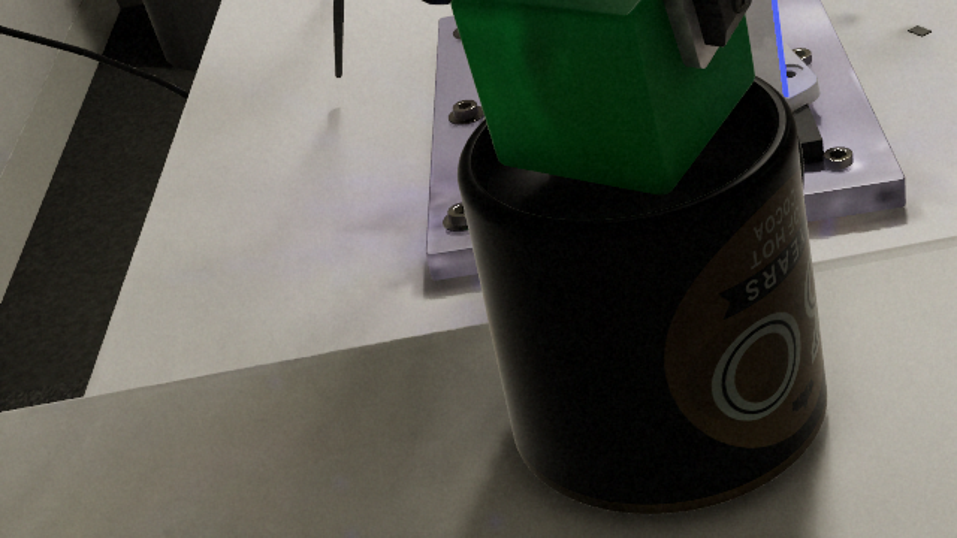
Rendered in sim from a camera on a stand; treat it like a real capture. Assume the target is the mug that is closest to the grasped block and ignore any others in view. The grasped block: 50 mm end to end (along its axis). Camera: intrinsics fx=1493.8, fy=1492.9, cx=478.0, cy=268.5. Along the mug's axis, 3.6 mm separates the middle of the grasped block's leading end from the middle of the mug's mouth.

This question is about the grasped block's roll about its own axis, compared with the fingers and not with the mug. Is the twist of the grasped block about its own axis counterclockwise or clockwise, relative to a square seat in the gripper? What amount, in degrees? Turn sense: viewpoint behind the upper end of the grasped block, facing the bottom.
Counterclockwise, 1°
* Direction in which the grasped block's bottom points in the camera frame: [0.25, 0.74, 0.62]

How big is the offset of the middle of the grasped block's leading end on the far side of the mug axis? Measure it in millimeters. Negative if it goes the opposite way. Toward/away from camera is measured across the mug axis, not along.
-1
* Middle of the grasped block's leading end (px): (627, 123)
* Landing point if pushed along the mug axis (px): (629, 135)
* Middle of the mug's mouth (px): (621, 134)
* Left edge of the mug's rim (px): (472, 160)
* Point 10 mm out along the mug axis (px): (615, 100)

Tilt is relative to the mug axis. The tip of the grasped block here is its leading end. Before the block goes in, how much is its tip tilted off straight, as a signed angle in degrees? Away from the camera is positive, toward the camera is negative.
+6°
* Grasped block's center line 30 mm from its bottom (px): (604, 23)

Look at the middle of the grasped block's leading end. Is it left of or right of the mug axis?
Right

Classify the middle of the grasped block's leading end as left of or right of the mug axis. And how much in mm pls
Right, 2 mm
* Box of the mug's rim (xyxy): [472, 62, 776, 218]
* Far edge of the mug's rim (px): (610, 66)
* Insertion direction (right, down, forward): [0.20, 0.81, 0.55]

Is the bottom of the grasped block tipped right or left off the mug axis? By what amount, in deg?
Right, 3°

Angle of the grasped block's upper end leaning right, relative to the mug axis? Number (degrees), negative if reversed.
-3
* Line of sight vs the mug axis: 61°
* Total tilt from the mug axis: 7°
